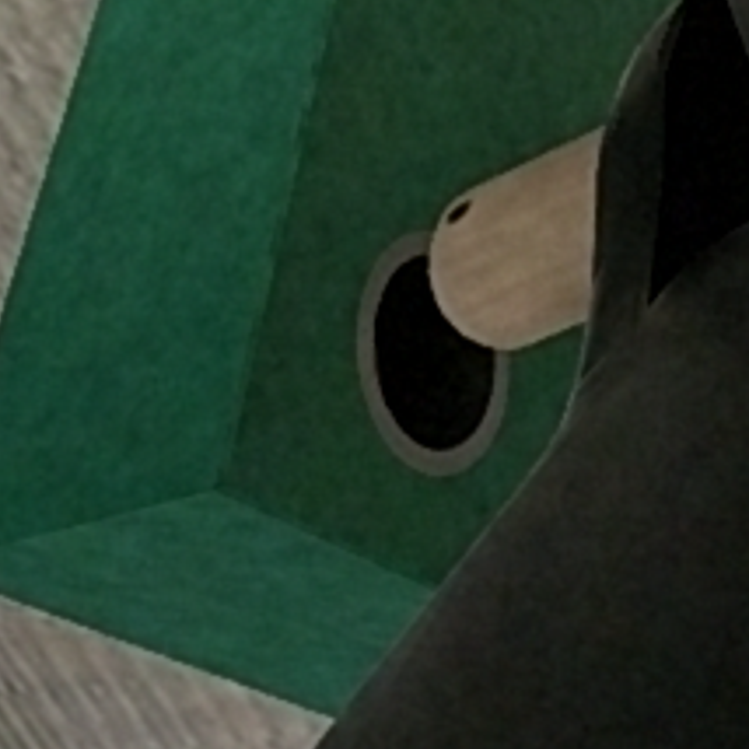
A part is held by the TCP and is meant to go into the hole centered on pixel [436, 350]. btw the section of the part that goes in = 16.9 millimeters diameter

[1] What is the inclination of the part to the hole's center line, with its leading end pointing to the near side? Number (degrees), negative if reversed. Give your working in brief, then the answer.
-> Leading end at [488, 272]
10 mm back along its center line: [553, 242]
If it were straight, that would be at [571, 248]
The difference has a component of 13.4 px to the near side
At about 5.61 px/mm, that's 13.4 / 5.61 = 2.4 mm
Its rear end leans asin(2.4 / 10) = 14° that way, so its leading end points to the far side
Answer: -14

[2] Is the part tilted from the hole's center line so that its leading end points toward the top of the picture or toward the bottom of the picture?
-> down

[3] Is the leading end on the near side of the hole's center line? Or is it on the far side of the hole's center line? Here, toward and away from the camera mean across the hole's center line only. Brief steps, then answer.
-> Leading end at [488, 272], hole at [436, 350]
Gap along the axis ≈ 20.6 mm
Pushed straight in, it lands at [321, 318]
Its miss has a component of 108.8 px to the near side
Scale that way ≈ 6.06 px/mm
Offset = 108.8 / 6.06 = 18.0 mm
Answer: near side

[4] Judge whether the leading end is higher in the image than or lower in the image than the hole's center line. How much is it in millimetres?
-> 6.6 mm higher

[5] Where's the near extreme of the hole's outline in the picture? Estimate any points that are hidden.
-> [375, 368]

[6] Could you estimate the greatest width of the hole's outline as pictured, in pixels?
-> 198

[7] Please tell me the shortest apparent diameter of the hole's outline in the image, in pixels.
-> 121

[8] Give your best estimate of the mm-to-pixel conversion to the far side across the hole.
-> 5.7
